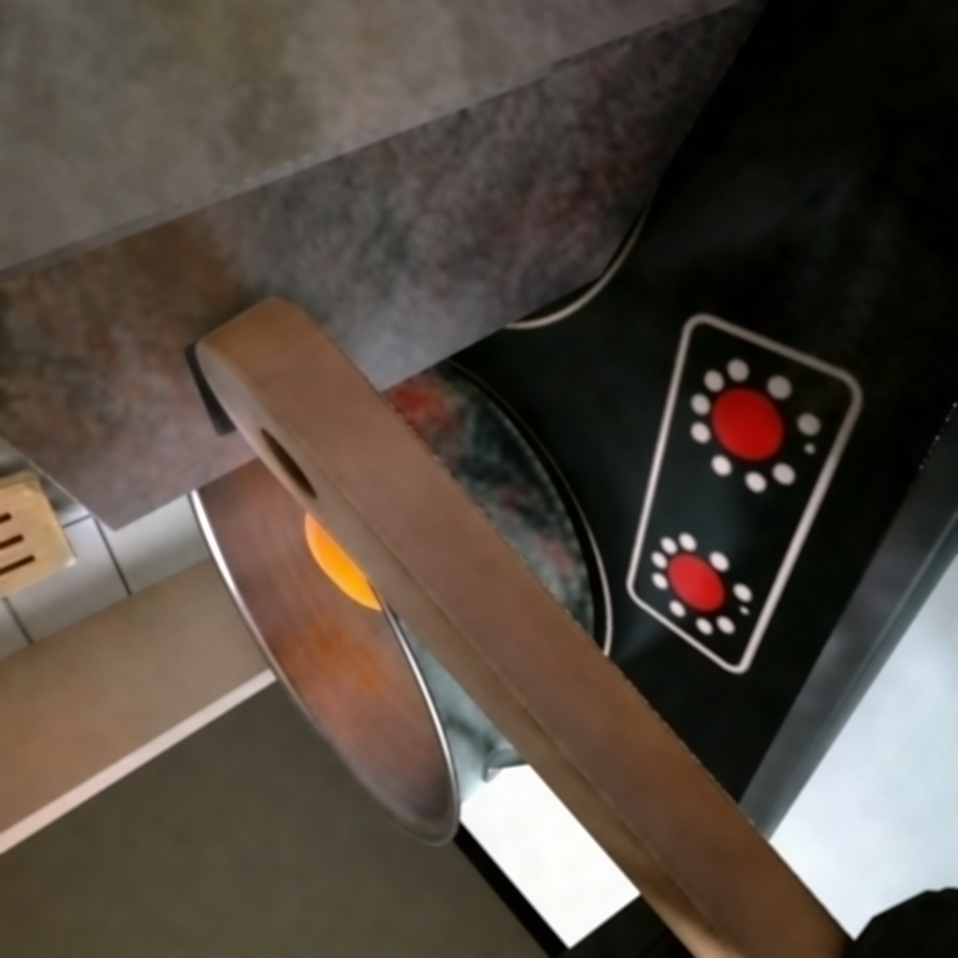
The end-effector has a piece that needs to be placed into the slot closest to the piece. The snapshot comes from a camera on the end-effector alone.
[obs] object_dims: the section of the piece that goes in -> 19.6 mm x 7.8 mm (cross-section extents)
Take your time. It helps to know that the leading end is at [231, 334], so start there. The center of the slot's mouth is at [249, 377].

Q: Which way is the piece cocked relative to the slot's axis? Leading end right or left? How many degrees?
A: Left, 8 deg
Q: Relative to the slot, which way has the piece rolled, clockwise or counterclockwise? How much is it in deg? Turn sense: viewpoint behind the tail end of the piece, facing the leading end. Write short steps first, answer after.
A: Across its leading end, its midline runs from [194, 358] to [267, 312]
Matched to the slot, that would run from [194, 358] to [267, 312]
So it's rolled about 0°
=> 0 deg
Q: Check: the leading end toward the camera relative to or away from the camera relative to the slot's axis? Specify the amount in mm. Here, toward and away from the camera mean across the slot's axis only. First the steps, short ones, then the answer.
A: Leading end at [231, 334], slot at [249, 377]
Gap along the axis ≈ 1.9 mm
Pushed straight in, it lands at [220, 317]
Its miss has a component of 65.6 px toward the camera
Scale that way ≈ 4.93 px/mm
Offset = 65.6 / 4.93 = 13.3 mm
=> Toward, 13.3 mm
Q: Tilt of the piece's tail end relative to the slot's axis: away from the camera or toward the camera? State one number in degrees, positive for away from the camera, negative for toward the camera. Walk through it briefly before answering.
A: If it were straight, the piece would be seen about 61° from end-on
It's seen about 65° from end-on
Its tail end leans 65 - 61 = 4° away from the camera, so its leading end points toward the camera
=> +4
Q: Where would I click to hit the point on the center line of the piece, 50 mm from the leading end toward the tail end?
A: [607, 767]
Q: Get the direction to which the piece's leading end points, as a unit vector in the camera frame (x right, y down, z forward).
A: [-0.66, -0.75, 0.08]
